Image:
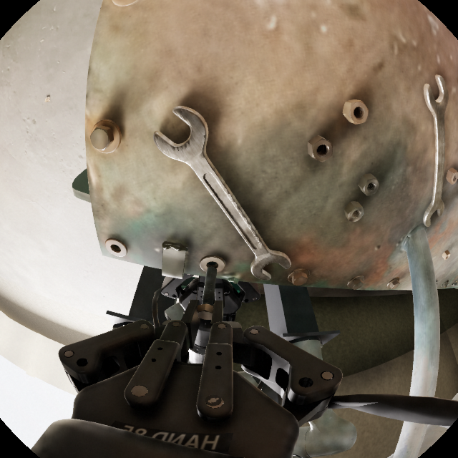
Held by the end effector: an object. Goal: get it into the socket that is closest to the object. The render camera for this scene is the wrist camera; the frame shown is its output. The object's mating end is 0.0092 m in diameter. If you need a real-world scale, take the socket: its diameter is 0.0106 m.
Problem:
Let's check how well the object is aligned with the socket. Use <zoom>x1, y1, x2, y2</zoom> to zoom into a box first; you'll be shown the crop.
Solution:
<zoom>170, 220, 270, 320</zoom>
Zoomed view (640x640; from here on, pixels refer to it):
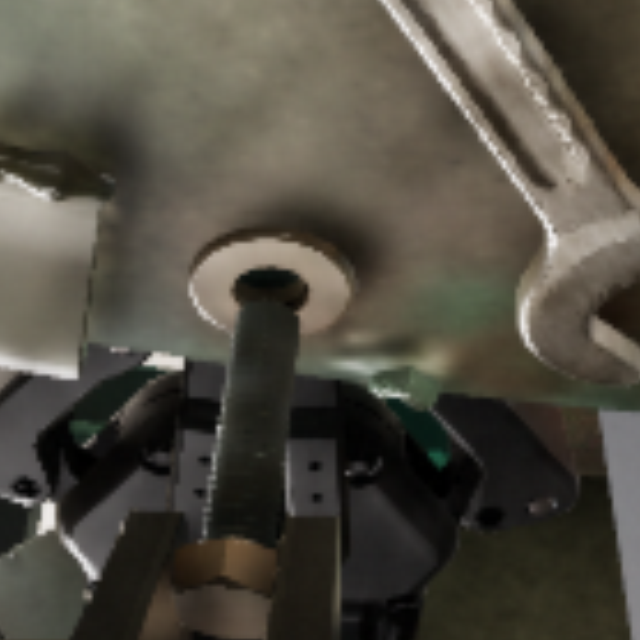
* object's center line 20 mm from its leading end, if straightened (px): (262, 435)
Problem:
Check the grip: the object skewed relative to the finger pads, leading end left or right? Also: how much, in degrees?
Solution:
2° right
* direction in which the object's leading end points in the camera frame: [0.05, -0.62, 0.78]
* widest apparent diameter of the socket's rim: 79 px
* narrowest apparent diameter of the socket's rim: 50 px
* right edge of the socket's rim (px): (310, 294)
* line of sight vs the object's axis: 50°
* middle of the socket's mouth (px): (271, 292)
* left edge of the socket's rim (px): (231, 289)
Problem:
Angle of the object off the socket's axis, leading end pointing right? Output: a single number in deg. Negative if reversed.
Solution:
3
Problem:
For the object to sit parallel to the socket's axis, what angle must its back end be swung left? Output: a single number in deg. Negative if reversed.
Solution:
-3
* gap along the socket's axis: 6.0 mm
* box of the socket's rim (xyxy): [232, 266, 310, 317]
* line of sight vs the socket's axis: 49°
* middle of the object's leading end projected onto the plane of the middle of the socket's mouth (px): (270, 285)
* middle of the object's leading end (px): (268, 317)
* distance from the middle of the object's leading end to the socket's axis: 1.6 mm
